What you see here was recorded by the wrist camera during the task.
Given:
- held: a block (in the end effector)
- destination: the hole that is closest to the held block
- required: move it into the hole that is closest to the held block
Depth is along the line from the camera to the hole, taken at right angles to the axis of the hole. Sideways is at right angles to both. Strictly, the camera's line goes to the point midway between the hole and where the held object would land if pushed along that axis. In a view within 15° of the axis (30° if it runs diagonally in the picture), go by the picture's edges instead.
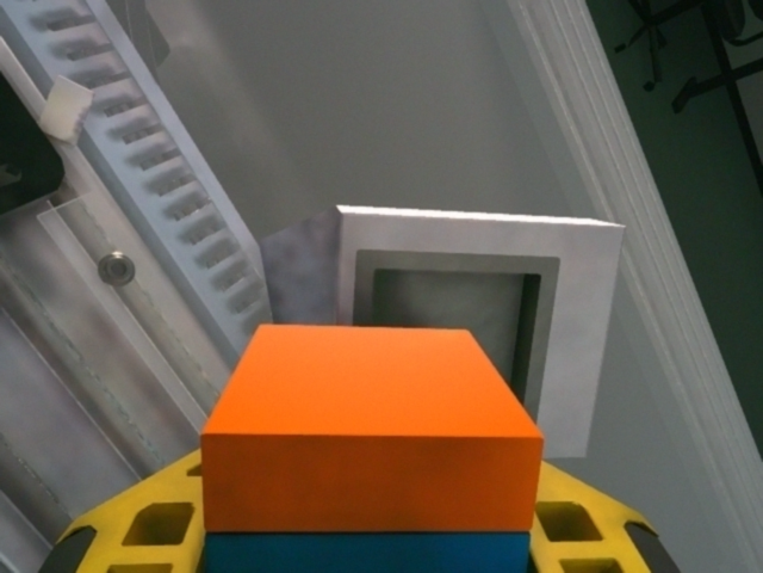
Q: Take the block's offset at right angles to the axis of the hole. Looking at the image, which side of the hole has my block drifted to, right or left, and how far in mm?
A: Left, 34.0 mm
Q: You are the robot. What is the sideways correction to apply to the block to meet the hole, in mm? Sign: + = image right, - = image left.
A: +34.0 mm
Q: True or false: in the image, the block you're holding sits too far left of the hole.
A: True
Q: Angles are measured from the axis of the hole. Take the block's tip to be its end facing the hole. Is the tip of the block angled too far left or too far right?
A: Too far right
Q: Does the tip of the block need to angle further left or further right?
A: Further left
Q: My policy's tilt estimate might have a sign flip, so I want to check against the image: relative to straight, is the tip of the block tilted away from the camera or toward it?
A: The tip is tilted away from the camera.
